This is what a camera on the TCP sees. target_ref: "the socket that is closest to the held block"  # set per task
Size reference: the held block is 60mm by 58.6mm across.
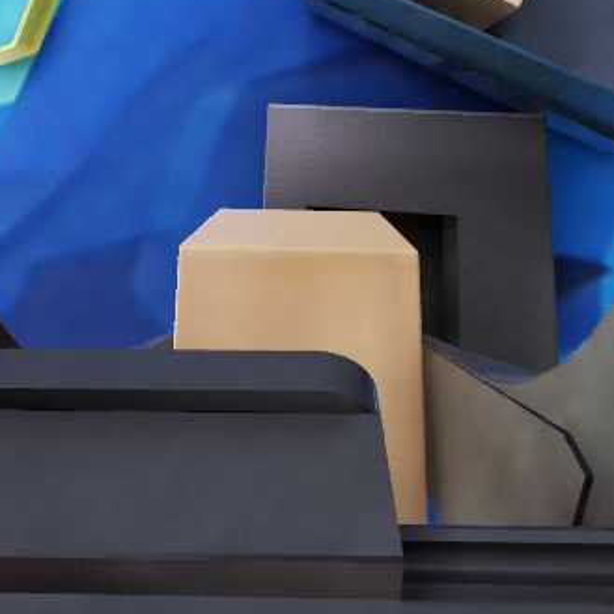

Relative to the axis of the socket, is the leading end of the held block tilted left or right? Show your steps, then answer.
Leading end at (298, 299)
30 mm back along its center line: (297, 333)
If it were straight, that would be at (288, 335)
The difference has a component of 8.6 px right
At about 3.42 px/mm, that's 8.6 / 3.42 = 2.5 mm
Its back end leans asin(2.5 / 30) = 5° that way, so its leading end points left
Answer: left

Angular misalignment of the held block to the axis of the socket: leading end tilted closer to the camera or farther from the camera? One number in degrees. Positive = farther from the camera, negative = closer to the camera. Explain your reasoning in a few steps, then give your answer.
If it were straight, the held block would be seen about 19° from end-on
It's seen about 17° from end-on
Its back end leans 19 - 17 = 2° closer to the camera, so its leading end points farther from the camera
Answer: 2

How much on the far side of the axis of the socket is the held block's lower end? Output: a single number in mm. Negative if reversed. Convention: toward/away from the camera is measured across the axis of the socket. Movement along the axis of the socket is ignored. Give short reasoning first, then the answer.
Leading end at (298, 299), socket at (378, 293)
Gap along the axis ≈ 26.4 mm
Pushed straight in, it lands at (303, 276)
Its miss has a component of 11.4 px closer to the camera
Scale that way ≈ 2.68 px/mm
Offset = 11.4 / 2.68 = 4.3 mm
Answer: -4.3

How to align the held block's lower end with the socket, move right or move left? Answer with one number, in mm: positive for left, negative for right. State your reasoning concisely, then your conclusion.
Leading end at (298, 299), socket at (378, 293)
Gap along the axis ≈ 26.4 mm
Pushed straight in, it lands at (303, 276)
Its miss has a component of 75.4 px left
Scale that way ≈ 2.52 px/mm
Offset = 75.4 / 2.52 = 29.9 mm
Answer: -29.9

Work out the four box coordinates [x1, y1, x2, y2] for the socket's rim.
[298, 205, 461, 390]

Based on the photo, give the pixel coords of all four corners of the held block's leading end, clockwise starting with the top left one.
(219, 208), (379, 211), (383, 398), (211, 392)

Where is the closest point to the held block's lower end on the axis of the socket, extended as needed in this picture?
(384, 319)
